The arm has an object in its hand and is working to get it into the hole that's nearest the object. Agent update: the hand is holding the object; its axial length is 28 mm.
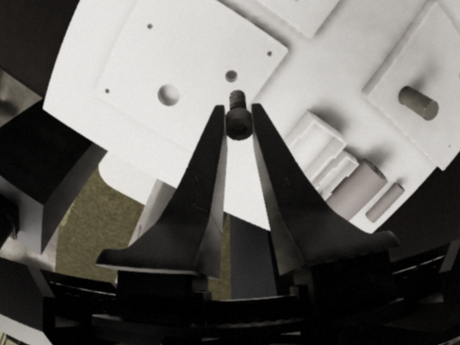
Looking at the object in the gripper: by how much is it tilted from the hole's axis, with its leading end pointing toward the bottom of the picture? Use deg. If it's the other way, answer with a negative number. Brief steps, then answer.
Leading end at (237, 96)
20 mm back along its center line: (238, 118)
If it were straight, that would be at (238, 110)
The difference has a component of 8.5 px toward the bottom of the picture
At about 2.04 px/mm, that's 8.5 / 2.04 = 4.2 mm
Its tail end leans asin(4.2 / 20) = 12° that way, so its leading end points toward the top of the picture
Answer: -12
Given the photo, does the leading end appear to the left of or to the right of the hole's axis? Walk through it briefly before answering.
Leading end at (237, 96), hole at (231, 76)
Gap along the axis ≈ 56.4 mm
Pushed straight in, it lands at (235, 70)
Its miss has a component of 4.2 px to the right
Scale that way ≈ 1.39 px/mm
Offset = 4.2 / 1.39 = 3.0 mm
Answer: right
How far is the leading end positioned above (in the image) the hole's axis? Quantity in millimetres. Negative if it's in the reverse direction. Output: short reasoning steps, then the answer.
Leading end at (237, 96), hole at (231, 76)
Gap along the axis ≈ 56.4 mm
Pushed straight in, it lands at (235, 70)
Its miss has a component of 5.3 px toward the top of the picture
Scale that way ≈ 1.34 px/mm
Offset = 5.3 / 1.34 = 4.0 mm
Answer: +4.0
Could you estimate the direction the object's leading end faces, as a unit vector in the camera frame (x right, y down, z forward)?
[-0.07, -0.60, 0.80]
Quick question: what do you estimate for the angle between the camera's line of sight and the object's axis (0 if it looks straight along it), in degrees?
31°
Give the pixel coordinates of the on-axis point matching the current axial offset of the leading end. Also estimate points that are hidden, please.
(231, 103)
